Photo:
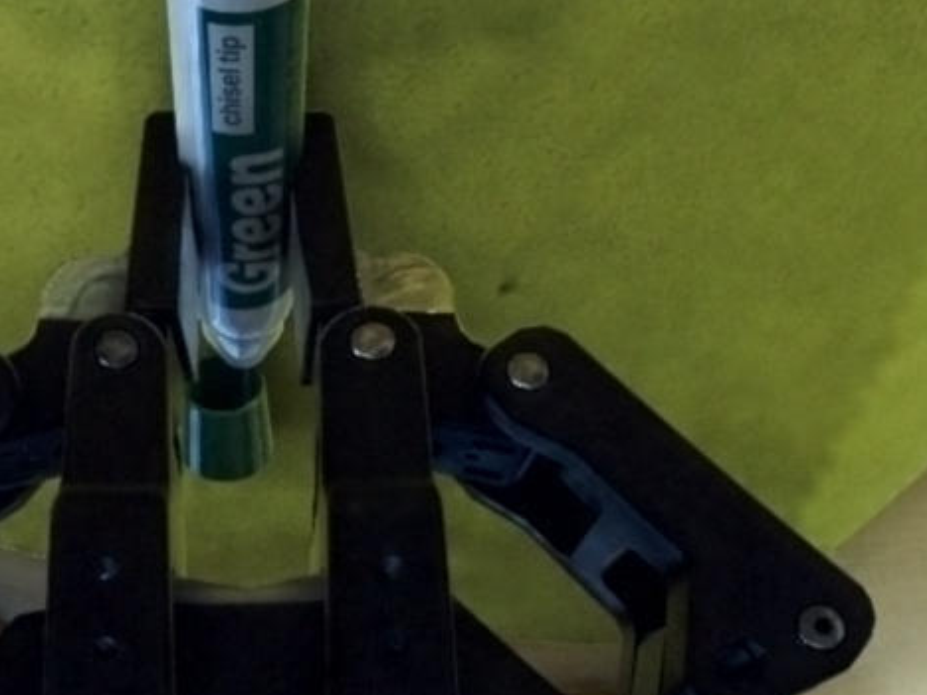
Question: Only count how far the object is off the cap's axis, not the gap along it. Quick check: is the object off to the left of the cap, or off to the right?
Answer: It's off to the right.
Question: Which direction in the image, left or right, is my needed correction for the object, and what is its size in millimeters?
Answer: Left, 4.1 mm
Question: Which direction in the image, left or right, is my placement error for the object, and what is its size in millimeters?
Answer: Right, 4.1 mm
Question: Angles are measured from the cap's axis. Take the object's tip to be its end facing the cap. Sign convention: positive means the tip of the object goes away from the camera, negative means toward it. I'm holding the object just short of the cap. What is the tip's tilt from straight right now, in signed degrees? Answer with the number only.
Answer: 10
